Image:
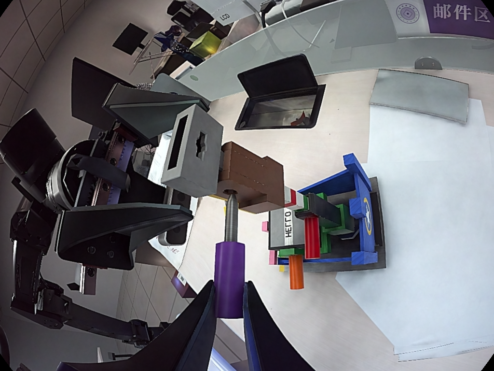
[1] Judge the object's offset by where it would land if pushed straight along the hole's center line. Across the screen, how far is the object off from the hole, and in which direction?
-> 1.6 mm to the right
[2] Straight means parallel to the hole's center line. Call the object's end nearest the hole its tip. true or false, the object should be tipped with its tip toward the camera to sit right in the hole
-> true
